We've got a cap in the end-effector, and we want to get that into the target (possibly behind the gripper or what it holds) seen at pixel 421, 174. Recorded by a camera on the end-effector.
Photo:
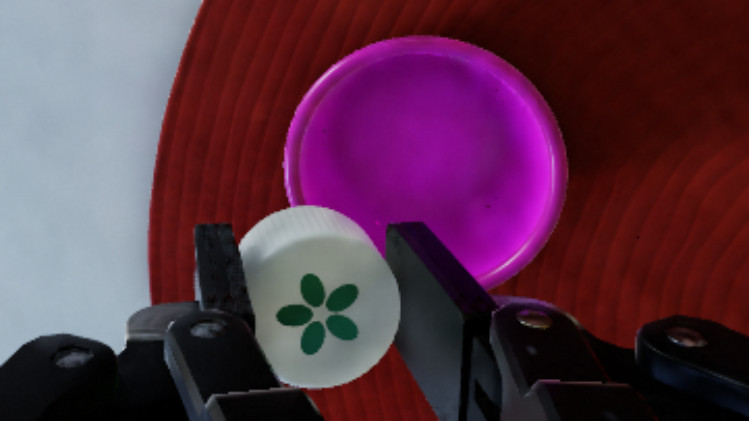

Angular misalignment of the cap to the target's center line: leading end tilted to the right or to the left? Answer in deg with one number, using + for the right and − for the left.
-16

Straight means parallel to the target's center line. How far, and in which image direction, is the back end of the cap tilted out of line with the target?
16° to the right

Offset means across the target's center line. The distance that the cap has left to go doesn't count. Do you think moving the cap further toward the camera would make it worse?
No
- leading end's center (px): [303, 277]
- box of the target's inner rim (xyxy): [297, 52, 553, 291]
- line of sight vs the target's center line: 18°
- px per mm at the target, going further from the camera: 4.5
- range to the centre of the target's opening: 19.8 cm
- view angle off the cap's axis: 25°
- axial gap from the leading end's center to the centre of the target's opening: 26.0 mm
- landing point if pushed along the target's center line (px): [313, 228]
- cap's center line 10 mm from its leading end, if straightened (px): [299, 300]
